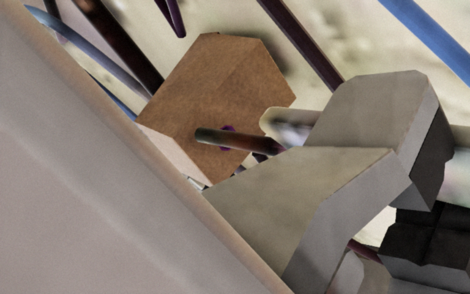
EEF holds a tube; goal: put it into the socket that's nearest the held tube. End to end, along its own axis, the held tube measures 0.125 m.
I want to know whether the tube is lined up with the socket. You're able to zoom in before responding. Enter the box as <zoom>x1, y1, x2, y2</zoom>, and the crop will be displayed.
<zoom>110, 60, 270, 220</zoom>
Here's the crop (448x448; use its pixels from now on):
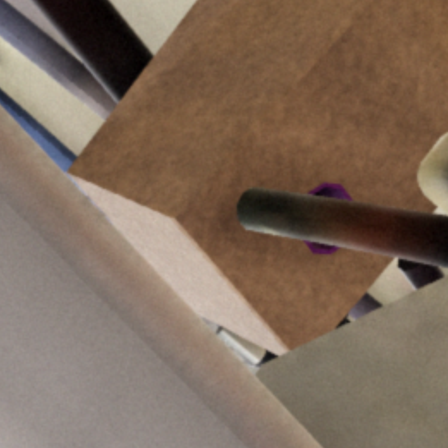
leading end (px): (253, 208)
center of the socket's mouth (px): (327, 218)
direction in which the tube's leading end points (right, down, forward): [-0.60, -0.13, 0.79]
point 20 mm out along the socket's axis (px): (430, 257)
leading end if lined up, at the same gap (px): (343, 224)
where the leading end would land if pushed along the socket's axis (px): (238, 202)
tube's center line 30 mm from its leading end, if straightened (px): (416, 272)
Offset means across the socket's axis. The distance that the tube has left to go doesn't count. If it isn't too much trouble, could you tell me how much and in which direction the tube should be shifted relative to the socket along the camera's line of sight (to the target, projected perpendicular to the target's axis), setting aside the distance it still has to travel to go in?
13.4 mm away from the camera
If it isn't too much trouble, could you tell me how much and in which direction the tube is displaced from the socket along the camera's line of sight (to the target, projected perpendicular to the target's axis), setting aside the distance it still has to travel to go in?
13.4 mm toward the camera
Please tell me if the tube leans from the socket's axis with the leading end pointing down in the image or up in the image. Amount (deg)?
down, 6°
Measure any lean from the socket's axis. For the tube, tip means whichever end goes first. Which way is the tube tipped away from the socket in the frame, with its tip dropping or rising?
dropping
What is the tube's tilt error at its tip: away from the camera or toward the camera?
The tip is off by 2° away from the camera.
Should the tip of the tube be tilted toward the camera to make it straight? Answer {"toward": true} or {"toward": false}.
{"toward": true}
